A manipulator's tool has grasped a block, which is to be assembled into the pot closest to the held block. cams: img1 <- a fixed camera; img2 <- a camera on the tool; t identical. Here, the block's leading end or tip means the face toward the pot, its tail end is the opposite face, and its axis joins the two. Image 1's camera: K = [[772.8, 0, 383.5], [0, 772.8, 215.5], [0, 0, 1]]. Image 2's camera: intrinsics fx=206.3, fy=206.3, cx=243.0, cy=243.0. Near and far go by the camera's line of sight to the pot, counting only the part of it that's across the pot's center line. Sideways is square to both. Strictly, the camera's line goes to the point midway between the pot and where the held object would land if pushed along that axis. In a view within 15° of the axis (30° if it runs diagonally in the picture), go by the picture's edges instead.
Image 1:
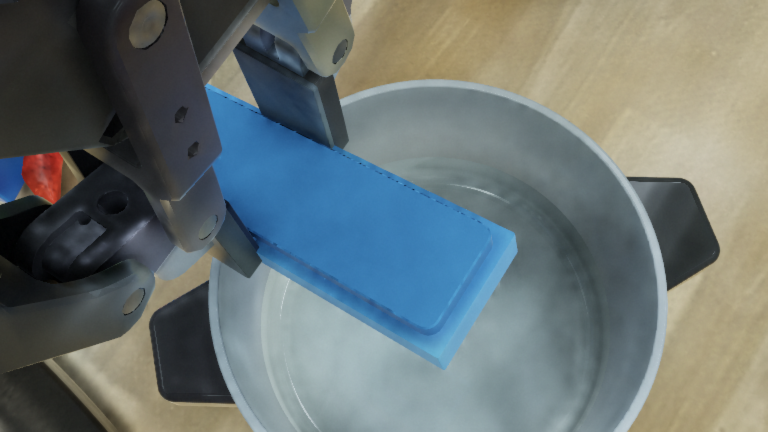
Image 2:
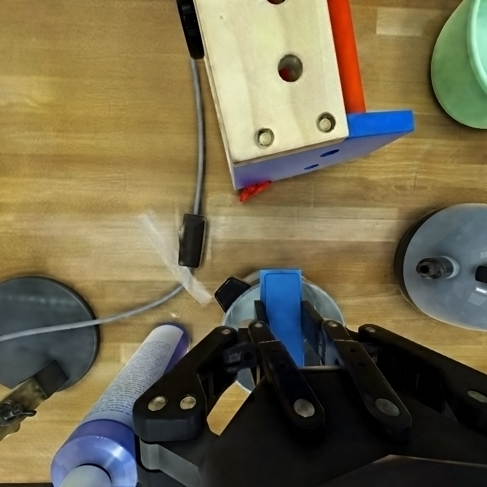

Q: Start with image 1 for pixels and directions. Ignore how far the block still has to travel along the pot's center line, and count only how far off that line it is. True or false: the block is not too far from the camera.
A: False
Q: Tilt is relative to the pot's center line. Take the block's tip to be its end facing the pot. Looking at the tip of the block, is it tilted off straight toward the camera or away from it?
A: Toward
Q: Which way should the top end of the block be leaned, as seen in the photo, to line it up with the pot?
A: Right
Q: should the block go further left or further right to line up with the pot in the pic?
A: further right
